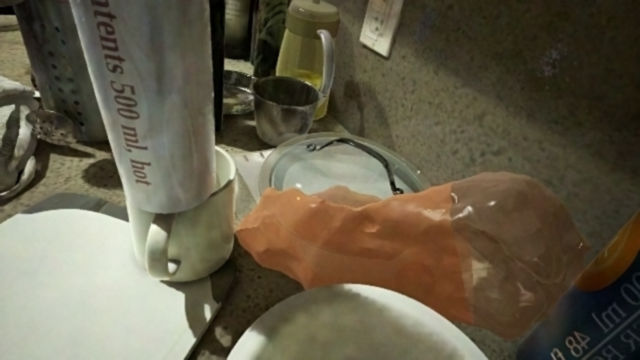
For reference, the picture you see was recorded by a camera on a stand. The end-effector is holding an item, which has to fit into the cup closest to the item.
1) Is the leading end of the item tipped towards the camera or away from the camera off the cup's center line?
Away

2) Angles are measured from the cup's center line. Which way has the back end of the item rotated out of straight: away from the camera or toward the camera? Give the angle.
Toward the camera, 3°

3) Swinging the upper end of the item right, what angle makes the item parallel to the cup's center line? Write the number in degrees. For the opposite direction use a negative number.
3

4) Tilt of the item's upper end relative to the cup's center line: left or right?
Left

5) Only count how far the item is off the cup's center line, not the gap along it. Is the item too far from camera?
No

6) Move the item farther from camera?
Yes

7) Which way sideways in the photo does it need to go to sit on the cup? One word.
right

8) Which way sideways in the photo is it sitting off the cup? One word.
left

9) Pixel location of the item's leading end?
(171, 182)

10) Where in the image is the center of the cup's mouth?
(181, 167)

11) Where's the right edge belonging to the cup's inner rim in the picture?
(231, 165)

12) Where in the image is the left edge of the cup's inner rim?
(126, 170)

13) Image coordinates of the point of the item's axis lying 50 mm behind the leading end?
(163, 131)

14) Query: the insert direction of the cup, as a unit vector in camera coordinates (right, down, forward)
[-0.17, 0.78, 0.60]

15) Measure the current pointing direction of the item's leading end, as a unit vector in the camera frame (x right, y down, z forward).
[-0.14, 0.75, 0.65]

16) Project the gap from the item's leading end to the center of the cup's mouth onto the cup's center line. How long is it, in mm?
3 mm

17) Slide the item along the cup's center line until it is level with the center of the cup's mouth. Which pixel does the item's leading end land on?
(172, 185)

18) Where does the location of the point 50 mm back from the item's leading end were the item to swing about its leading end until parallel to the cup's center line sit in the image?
(167, 129)

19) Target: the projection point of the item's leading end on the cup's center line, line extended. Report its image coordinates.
(181, 164)
